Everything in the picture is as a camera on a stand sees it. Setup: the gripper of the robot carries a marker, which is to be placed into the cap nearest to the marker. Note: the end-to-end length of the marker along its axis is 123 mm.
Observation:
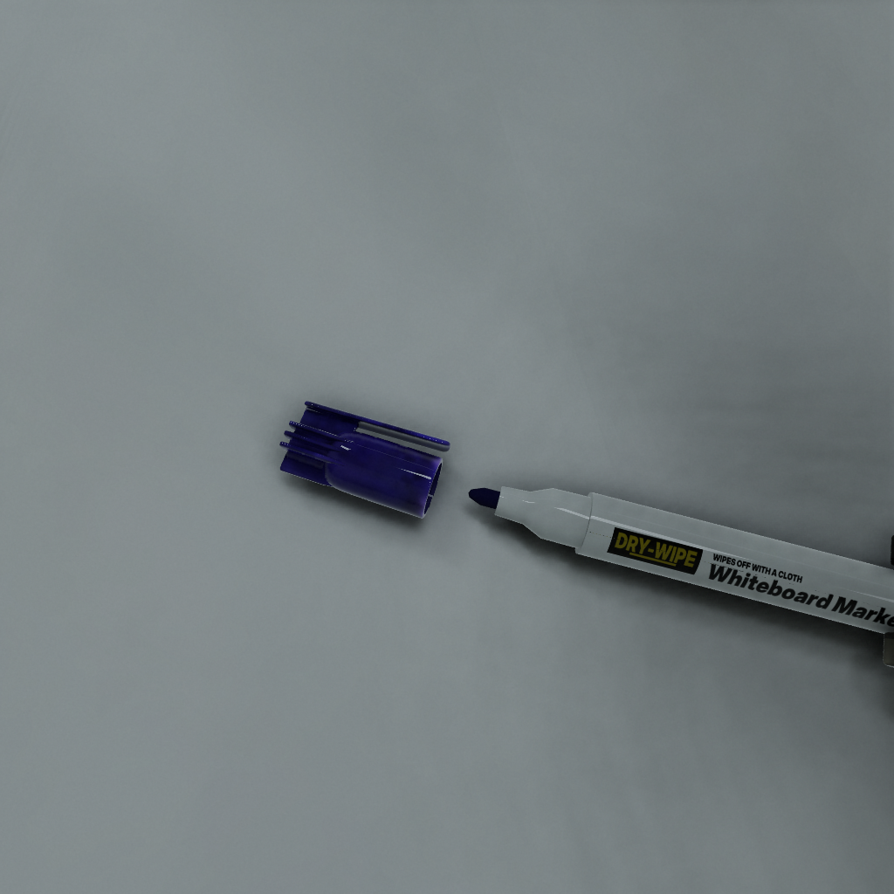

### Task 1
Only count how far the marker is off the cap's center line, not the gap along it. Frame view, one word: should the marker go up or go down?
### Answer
down
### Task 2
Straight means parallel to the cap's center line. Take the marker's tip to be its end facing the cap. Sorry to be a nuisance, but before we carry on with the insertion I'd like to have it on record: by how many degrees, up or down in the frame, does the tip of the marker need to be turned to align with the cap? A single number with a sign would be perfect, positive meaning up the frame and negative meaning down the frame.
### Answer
+4°
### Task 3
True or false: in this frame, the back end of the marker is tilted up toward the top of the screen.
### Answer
True
